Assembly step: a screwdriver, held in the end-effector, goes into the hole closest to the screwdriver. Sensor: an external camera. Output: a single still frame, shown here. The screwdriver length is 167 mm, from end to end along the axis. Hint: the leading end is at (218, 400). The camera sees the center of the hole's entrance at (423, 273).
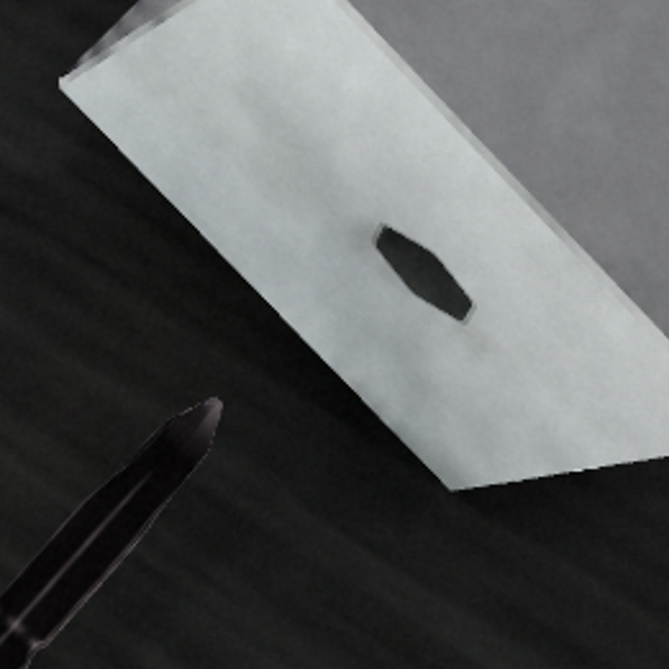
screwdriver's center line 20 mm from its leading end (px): (60, 578)
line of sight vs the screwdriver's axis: 78.6 deg
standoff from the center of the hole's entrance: 23 mm
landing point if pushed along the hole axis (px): (392, 215)
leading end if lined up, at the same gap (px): (253, 456)
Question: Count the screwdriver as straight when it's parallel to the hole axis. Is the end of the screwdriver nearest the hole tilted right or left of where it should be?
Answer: left
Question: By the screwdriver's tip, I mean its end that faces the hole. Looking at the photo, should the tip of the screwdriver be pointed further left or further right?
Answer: It should be pointed further right.
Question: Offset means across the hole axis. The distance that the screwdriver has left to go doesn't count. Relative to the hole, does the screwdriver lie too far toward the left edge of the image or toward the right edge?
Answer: It lies too far toward the left edge.
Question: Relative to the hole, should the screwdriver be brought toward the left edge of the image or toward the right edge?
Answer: It should be brought toward the right edge.
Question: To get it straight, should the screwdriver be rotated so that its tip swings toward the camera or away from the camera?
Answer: Away from the camera
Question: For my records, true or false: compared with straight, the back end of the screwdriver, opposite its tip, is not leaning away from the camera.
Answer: False
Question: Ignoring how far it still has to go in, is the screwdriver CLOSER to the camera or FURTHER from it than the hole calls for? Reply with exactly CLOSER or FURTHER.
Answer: CLOSER
